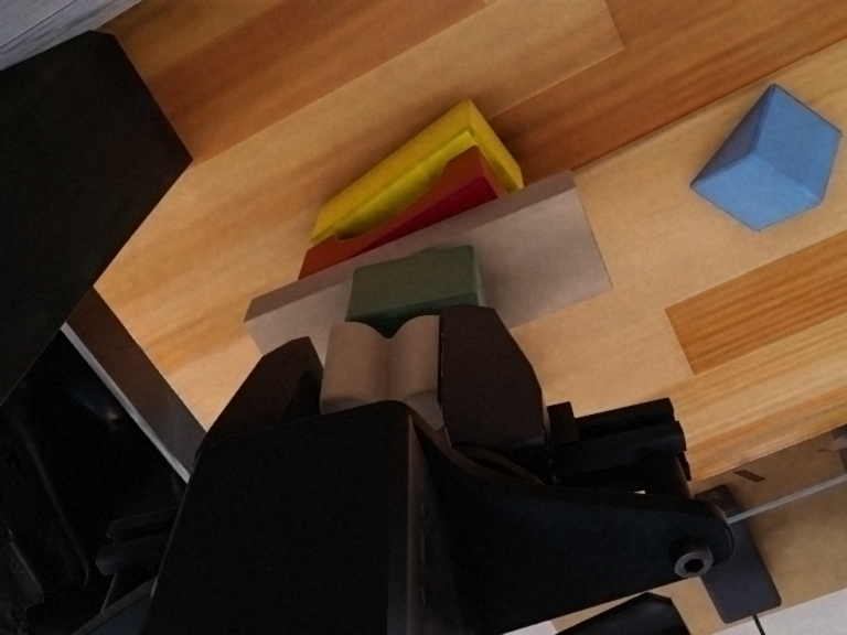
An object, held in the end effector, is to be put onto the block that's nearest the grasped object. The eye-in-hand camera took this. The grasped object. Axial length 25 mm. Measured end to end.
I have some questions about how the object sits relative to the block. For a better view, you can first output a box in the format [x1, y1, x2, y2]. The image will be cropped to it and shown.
[280, 180, 680, 580]
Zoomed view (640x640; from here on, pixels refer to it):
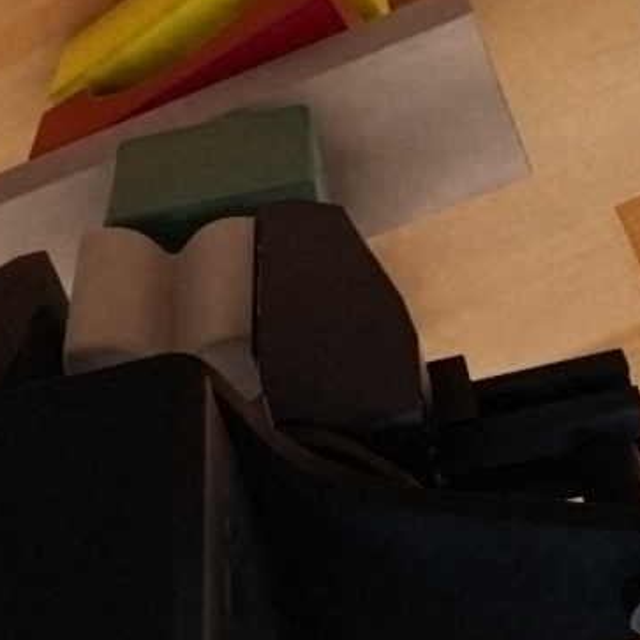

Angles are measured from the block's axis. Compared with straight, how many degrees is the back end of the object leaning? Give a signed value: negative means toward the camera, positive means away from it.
+5°

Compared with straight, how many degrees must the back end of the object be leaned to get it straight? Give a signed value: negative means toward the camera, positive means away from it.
-5°

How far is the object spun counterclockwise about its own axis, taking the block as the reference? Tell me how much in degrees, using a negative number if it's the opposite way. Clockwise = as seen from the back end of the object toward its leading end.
-8

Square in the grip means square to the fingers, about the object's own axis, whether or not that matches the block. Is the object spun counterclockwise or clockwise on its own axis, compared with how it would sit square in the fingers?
Clockwise

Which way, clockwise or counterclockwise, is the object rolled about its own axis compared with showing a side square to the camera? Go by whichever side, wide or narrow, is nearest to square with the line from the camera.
Counterclockwise

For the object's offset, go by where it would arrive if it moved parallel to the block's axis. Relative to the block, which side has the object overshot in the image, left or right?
Left

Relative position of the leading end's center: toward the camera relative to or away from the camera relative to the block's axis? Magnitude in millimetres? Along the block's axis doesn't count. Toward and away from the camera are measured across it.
Toward, 2.9 mm
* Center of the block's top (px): (228, 297)
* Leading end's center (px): (179, 295)
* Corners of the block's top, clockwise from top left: (99, 225), (311, 185), (349, 365), (151, 400)
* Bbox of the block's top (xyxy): [99, 185, 349, 400]
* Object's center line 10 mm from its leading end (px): (178, 342)
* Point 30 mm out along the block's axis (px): (225, 428)
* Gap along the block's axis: 4.9 mm
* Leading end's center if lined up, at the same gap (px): (227, 316)
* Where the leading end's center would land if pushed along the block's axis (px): (181, 277)
